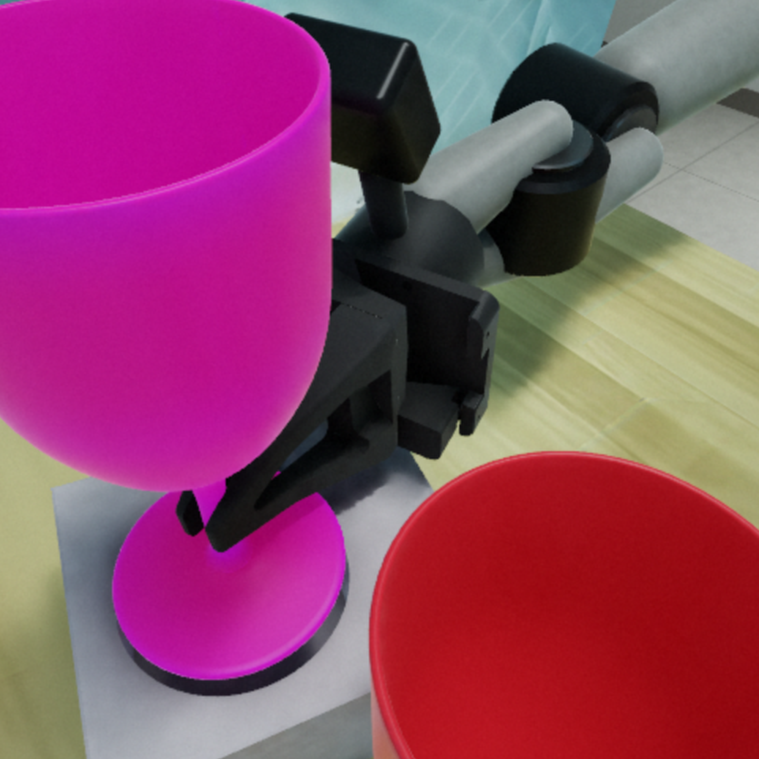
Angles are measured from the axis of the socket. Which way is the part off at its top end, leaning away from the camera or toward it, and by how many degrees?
Toward the camera, 3°
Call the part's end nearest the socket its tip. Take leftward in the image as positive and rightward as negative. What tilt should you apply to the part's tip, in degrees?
3°
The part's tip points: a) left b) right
b
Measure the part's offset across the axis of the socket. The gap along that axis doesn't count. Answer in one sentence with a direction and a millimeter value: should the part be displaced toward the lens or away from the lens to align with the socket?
It should be displaced 1.6 mm away from the lens.
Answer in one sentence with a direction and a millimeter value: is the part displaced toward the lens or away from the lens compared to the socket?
It is displaced 1.6 mm toward the lens.
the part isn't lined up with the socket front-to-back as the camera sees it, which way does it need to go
back, away from the camera
